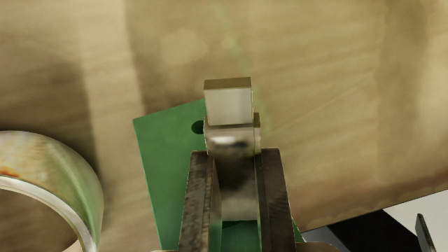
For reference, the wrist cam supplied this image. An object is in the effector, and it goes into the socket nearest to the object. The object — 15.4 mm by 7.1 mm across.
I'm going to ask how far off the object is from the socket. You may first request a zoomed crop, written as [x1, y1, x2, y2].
[130, 52, 330, 252]
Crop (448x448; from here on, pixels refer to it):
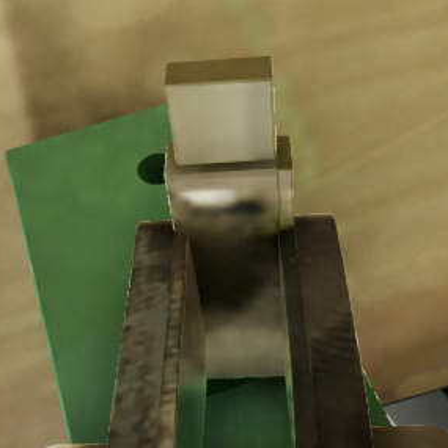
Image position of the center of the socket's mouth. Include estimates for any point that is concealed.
(236,361)
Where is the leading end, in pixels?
(248,362)
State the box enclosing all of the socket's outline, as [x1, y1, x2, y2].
[179, 322, 295, 402]
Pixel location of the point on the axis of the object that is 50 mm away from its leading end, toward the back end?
(223,112)
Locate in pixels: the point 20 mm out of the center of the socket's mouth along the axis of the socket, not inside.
(228,293)
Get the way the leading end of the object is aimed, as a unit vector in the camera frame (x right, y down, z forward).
[0.09, 0.75, 0.66]
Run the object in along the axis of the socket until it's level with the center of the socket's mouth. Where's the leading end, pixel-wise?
(248,363)
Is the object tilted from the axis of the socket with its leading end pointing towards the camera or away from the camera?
towards
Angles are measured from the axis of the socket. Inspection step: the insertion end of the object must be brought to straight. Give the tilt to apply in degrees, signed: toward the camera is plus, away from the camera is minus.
-7°
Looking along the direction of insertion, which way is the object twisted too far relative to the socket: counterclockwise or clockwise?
clockwise
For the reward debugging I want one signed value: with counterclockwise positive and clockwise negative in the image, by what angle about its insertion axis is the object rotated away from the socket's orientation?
-19°
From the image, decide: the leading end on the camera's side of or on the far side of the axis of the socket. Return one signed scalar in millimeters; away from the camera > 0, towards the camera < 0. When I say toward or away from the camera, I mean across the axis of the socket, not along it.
-0.6
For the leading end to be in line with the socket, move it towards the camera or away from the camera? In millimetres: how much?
away, 0.6 mm
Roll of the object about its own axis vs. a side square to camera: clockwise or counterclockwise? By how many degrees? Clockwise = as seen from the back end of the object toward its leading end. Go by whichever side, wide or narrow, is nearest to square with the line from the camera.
clockwise, 3°
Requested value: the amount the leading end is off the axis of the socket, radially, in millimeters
1.9 mm
